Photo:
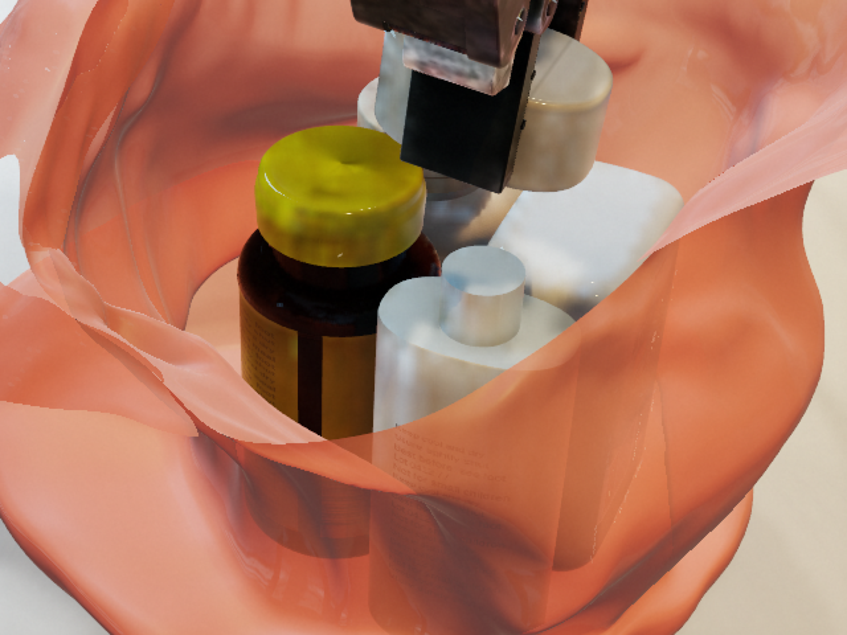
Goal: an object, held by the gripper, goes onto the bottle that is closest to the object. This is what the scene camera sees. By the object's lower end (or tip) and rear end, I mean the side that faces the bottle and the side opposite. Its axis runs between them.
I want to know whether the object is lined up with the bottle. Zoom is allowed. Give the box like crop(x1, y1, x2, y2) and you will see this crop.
crop(300, 30, 620, 350)
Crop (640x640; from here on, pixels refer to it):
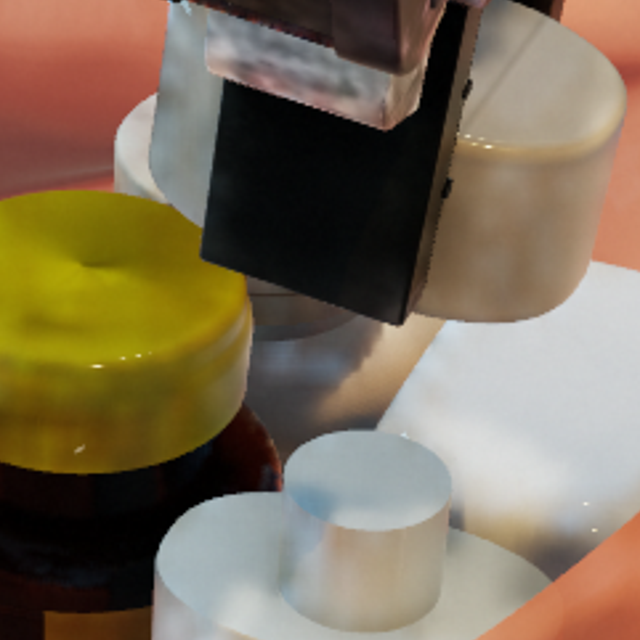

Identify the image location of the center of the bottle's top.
(367, 479)

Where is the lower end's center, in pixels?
(368, 207)

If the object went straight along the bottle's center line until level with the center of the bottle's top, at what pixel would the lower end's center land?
(345, 490)

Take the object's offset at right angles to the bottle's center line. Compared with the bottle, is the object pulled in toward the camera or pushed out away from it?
Pulled in

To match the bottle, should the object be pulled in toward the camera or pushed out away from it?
Pushed out

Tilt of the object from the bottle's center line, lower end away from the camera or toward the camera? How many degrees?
away, 5°

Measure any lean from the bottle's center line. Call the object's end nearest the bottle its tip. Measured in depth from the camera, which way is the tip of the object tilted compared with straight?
Away from the camera

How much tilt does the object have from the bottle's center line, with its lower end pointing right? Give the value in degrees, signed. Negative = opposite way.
-5
